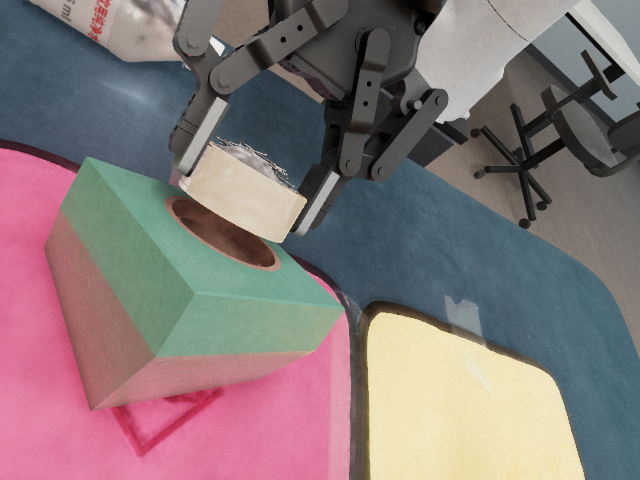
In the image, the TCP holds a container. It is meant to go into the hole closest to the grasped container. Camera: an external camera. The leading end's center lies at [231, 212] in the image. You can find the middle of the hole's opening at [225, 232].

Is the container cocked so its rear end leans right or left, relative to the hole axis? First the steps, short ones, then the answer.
Leading end at [231, 212]
30 mm back along its center line: [262, 160]
If it were straight, that would be at [263, 161]
The difference has a component of 1.6 px left
At about 2.08 px/mm, that's 1.6 / 2.08 = 0.8 mm
Its rear end leans asin(0.8 / 30) = 2° that way, so its leading end points right
Answer: left
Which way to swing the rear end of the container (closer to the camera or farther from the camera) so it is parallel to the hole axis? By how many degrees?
6° closer
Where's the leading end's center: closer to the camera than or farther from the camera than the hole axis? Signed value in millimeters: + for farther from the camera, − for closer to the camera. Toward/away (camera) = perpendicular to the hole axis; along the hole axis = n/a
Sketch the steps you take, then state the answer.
Leading end at [231, 212], hole at [225, 232]
Gap along the axis ≈ 12.1 mm
Pushed straight in, it lands at [219, 232]
Its miss has a component of 3.3 px closer to the camera
Scale that way ≈ 0.56 px/mm
Offset = 3.3 / 0.56 = 5.9 mm
Answer: -5.9
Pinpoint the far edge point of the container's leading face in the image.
[235, 207]
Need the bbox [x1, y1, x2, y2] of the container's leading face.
[177, 182, 282, 243]
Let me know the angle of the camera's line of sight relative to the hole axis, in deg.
74
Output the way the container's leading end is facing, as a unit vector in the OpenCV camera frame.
[-0.52, 0.85, 0.09]
